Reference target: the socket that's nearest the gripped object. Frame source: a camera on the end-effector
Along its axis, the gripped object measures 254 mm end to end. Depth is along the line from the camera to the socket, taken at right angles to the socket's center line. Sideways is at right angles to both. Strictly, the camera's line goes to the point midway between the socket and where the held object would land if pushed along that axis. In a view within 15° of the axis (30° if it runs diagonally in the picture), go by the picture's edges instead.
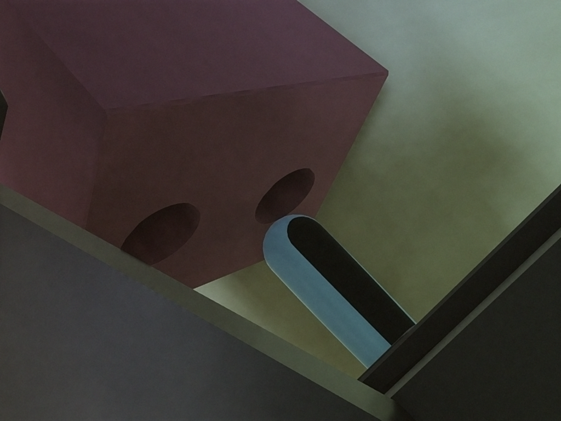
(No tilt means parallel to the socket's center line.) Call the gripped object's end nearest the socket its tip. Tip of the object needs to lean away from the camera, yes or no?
Yes
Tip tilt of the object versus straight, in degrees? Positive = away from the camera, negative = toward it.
-8°
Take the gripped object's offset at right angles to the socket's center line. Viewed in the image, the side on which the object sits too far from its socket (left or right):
Left
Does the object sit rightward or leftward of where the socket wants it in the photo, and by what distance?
Leftward, 6.0 mm
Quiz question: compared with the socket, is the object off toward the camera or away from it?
Toward it
